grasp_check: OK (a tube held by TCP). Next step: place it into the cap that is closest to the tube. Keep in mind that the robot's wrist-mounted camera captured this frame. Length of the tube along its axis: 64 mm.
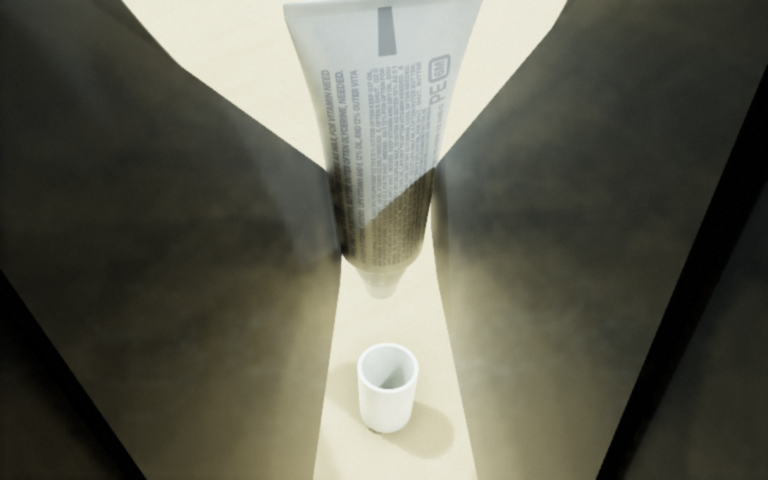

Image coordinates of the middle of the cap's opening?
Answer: [388, 366]
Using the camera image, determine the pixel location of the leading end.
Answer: [380, 286]
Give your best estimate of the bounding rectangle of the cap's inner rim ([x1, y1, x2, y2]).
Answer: [362, 346, 414, 388]
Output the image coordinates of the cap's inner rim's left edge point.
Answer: [361, 365]
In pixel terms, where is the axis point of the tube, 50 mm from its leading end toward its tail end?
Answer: [383, 88]
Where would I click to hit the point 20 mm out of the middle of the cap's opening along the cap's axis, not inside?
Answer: [392, 311]
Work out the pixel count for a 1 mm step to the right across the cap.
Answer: 4.1
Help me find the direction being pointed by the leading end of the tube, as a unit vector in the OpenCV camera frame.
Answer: [-0.01, 0.61, 0.79]
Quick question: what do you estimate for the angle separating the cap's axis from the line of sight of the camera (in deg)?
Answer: 37°
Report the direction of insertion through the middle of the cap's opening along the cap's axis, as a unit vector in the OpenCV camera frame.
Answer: [-0.04, 0.76, 0.65]
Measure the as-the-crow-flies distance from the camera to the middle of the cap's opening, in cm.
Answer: 14.5 cm
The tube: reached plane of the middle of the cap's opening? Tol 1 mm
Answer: No
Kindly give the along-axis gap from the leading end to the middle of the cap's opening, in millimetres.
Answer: 30.7 mm
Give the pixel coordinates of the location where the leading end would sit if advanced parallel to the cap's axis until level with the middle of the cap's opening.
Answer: [376, 376]
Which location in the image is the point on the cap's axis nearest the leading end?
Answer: [394, 277]
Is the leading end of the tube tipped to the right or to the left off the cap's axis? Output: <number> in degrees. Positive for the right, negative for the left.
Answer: 1
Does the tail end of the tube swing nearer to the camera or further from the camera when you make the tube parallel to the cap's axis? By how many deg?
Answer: Further, 12°
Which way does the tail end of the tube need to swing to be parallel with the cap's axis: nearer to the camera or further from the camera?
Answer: Further
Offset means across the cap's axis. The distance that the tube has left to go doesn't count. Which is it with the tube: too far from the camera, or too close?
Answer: Too close to the camera, 3.0 mm.
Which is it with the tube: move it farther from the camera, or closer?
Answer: Move it farther from the camera, 3.0 mm.
